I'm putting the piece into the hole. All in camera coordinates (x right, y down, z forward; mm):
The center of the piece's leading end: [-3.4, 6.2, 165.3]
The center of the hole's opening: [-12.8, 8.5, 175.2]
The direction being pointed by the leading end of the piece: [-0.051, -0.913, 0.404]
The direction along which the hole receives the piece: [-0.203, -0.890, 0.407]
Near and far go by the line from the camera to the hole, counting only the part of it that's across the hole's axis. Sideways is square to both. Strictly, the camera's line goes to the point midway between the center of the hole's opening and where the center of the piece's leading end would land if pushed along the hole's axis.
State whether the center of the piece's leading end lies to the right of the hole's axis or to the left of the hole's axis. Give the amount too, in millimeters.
Right, 9.1 mm
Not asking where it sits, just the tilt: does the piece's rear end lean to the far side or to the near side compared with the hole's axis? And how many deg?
0°
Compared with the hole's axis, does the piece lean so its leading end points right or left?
Right
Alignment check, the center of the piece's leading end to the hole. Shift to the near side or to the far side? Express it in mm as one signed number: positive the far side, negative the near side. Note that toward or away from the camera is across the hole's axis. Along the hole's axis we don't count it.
9.6
